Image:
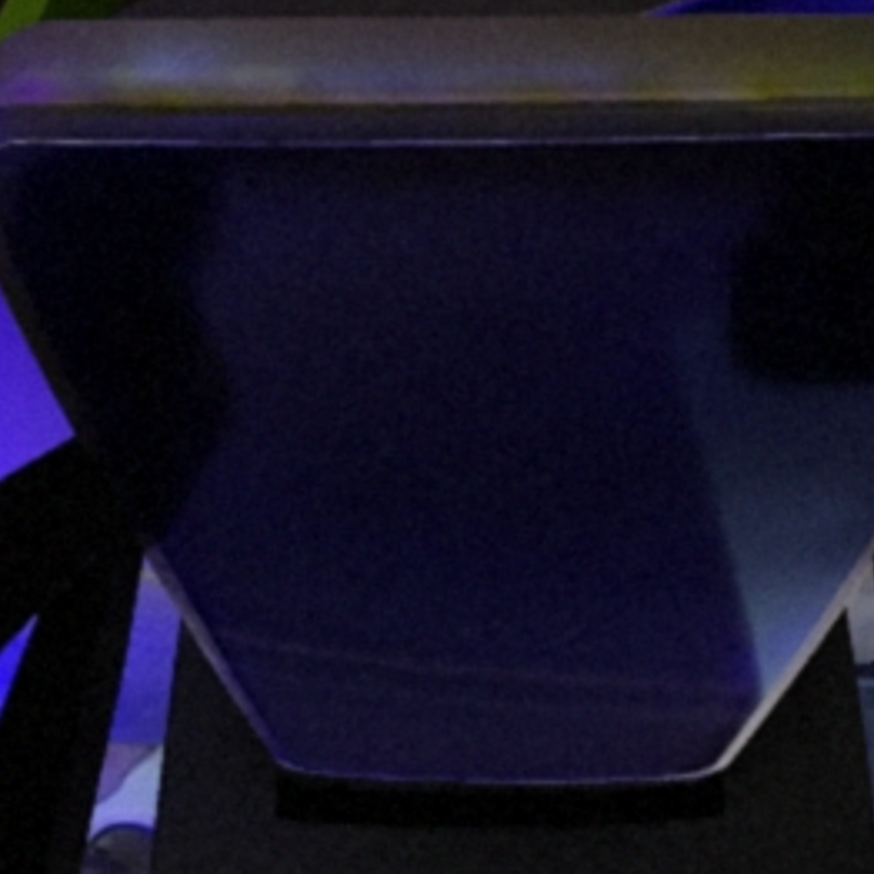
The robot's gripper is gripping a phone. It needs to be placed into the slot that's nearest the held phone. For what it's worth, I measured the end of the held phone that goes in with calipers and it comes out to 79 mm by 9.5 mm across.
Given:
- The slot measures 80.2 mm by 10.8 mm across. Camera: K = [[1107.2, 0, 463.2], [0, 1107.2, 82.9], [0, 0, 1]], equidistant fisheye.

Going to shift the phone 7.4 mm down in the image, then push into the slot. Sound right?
Not yet. Tilt the phone's rear end 3° down in the image, pivoting on its leading end. Then make that move, and slide it straight in.

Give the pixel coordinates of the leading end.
(501, 759)

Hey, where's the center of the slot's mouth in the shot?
(500, 799)

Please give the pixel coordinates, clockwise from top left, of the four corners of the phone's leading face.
(308, 727), (693, 731), (696, 778), (303, 774)

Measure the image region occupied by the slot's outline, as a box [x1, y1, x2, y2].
[273, 762, 725, 819]

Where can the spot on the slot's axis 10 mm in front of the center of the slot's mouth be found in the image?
(501, 790)

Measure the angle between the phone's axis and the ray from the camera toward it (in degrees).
14

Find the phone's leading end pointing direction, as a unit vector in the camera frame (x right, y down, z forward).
[0.01, 0.76, 0.65]

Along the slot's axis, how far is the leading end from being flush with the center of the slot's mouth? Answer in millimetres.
Unclear from nearly end-on: about 0 to 11 mm. A side view would help.

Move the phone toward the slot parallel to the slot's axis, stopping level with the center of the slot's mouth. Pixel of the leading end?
(500, 761)

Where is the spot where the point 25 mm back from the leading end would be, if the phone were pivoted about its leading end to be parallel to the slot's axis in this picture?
(504, 729)
